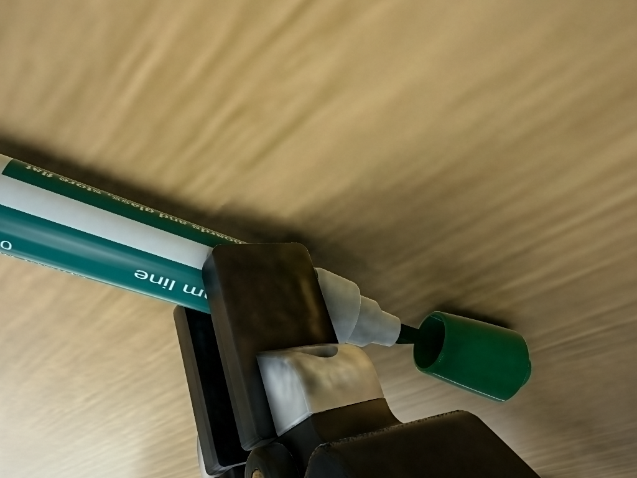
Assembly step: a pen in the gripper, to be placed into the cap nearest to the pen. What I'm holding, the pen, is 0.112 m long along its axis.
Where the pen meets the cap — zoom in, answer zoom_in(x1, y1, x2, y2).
zoom_in(280, 220, 510, 450)
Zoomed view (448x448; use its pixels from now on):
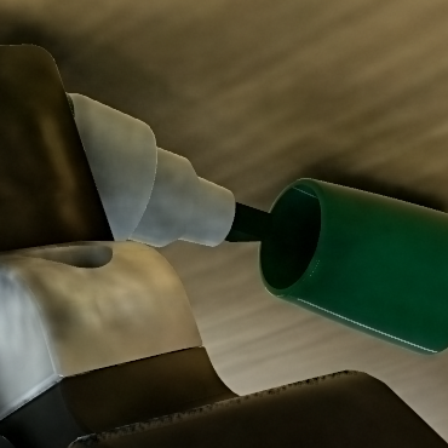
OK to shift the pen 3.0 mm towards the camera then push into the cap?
Not yet. That move goes the wrong way. Move the pen 3.0 mm away from the camera. Then push it straight in.
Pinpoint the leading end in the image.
(264, 229)
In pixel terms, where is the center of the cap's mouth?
(289, 236)
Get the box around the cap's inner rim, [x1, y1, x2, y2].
[261, 185, 321, 288]
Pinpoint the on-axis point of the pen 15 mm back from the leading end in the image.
(159, 195)
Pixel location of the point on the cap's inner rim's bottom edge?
(274, 288)
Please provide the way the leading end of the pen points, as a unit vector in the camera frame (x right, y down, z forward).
[0.89, 0.33, 0.32]
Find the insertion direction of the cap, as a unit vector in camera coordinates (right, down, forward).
[0.90, 0.33, 0.29]
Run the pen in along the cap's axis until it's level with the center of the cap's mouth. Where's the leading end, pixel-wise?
(300, 241)
